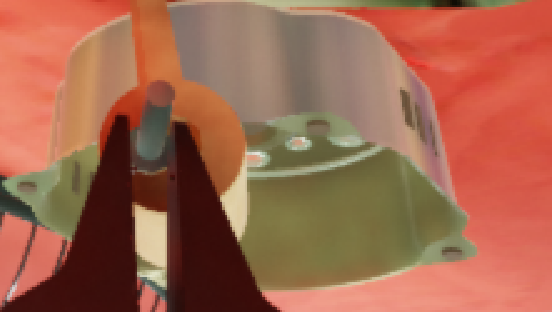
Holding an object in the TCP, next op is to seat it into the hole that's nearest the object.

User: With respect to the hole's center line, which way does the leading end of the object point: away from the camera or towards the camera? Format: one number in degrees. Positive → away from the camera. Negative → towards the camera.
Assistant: 3
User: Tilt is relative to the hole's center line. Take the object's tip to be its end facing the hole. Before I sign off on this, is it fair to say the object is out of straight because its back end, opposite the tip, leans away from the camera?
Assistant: No
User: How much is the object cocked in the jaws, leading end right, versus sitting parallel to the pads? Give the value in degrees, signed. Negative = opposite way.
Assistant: 0
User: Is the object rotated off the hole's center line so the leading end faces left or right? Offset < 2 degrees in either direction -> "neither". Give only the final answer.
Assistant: Left
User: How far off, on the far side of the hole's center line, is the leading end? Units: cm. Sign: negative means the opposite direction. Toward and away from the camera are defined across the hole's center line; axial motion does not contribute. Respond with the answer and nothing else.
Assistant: -0.32
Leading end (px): (147, 155)
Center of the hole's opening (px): (170, 142)
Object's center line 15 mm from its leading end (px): (158, 103)
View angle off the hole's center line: 26 degrees
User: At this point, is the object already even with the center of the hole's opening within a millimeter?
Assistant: No
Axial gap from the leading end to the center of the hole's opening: 0.41 cm
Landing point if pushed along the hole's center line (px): (150, 169)
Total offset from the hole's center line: 0.46 cm
